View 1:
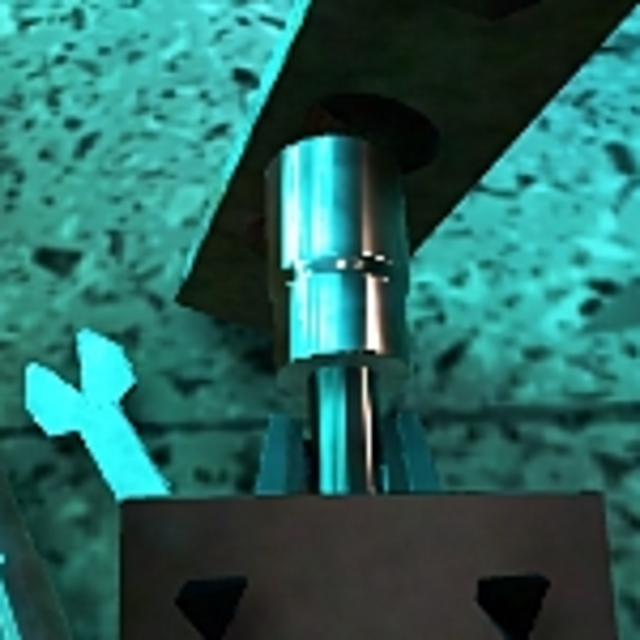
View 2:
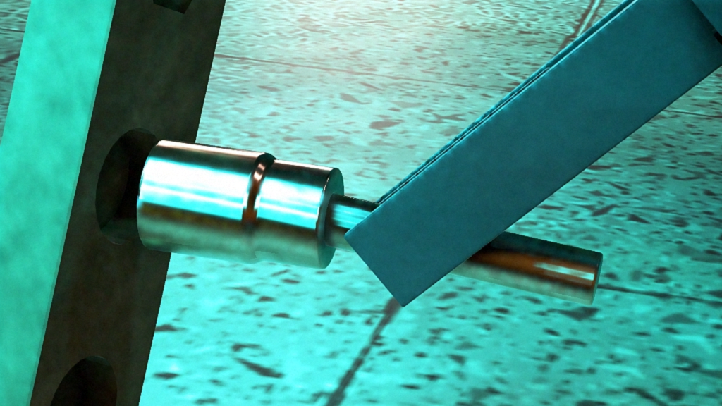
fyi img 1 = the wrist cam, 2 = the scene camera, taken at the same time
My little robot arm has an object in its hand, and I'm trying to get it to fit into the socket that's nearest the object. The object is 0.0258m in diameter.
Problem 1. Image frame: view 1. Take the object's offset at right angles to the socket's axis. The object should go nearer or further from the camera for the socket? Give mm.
Further, 1.1 mm.

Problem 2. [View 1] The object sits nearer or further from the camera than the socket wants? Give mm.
Nearer, 1.1 mm.

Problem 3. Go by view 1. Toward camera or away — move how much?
1.1 mm away from the camera.

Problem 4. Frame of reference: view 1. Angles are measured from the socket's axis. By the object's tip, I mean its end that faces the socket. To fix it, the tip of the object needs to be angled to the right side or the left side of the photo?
It needs to be angled to the right side.

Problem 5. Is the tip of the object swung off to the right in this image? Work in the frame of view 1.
No.

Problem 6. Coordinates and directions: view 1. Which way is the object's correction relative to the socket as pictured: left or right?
Right

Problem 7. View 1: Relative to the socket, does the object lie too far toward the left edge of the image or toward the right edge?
It lies too far toward the left edge.

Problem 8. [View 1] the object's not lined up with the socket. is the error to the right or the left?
to the left

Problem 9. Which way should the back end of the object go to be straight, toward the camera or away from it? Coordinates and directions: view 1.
Away from the camera, by 2°.

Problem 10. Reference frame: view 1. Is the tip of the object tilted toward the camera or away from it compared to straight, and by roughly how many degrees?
Away from the camera, 2°

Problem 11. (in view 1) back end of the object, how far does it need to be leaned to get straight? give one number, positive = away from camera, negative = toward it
+2°
